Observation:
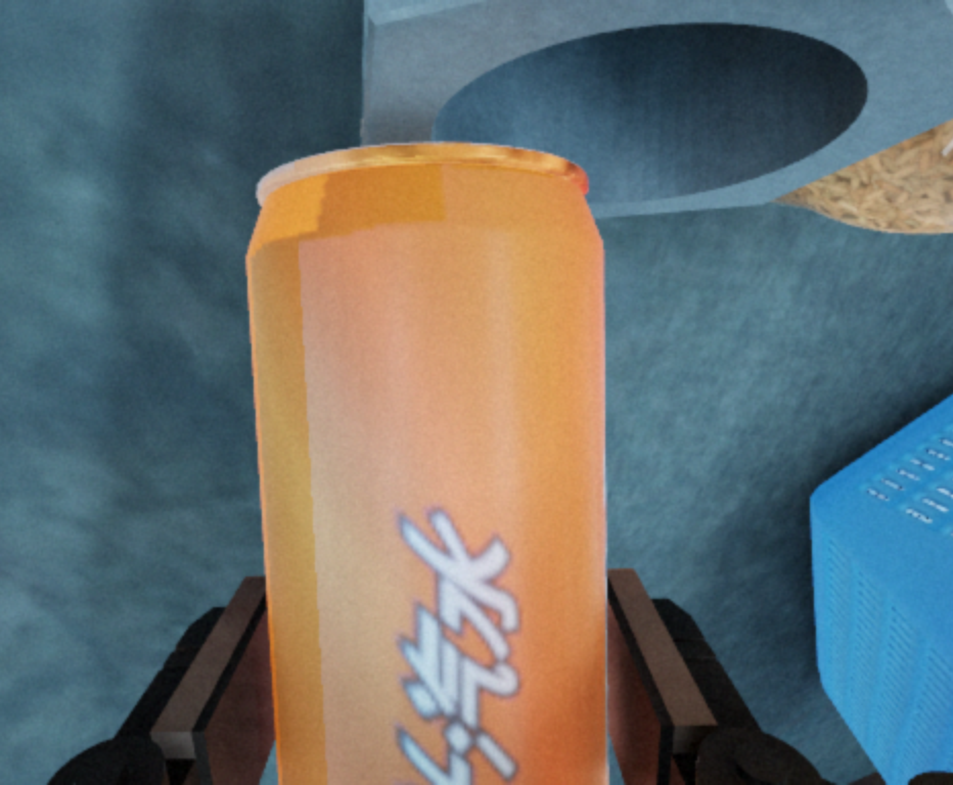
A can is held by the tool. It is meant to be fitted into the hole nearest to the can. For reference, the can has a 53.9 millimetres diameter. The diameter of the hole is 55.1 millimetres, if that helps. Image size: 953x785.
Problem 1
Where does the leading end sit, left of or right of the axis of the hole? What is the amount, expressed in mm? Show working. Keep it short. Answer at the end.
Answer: Leading end at [423, 192], hole at [627, 142]
Gap along the axis ≈ 4.5 mm
Pushed straight in, it lands at [424, 163]
Its miss has a component of 202.7 px left
Scale that way ≈ 6.83 px/mm
Offset = 202.7 / 6.83 = 29.7 mm
So: left, 29.7 mm
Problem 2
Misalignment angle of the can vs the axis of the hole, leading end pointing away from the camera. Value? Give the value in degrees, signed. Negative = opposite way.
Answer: -6
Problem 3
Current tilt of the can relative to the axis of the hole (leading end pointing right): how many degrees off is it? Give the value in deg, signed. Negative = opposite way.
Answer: -3
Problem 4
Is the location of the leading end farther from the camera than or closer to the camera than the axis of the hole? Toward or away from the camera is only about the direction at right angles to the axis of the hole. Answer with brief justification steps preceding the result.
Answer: Leading end at [423, 192], hole at [627, 142]
Gap along the axis ≈ 4.5 mm
Pushed straight in, it lands at [424, 163]
Its miss has a component of 16.1 px farther from the camera
Scale that way ≈ 2.66 px/mm
Offset = 16.1 / 2.66 = 6.1 mm
So: farther
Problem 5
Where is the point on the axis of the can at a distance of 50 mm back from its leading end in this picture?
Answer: [434, 506]
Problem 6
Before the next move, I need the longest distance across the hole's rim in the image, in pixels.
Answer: 440 px
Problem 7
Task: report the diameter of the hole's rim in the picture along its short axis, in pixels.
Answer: 173 px
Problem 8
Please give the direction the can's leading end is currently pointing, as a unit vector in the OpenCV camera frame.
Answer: [-0.03, -1.00, -0.09]
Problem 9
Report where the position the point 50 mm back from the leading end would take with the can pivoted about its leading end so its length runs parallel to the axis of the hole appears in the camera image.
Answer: [416, 513]
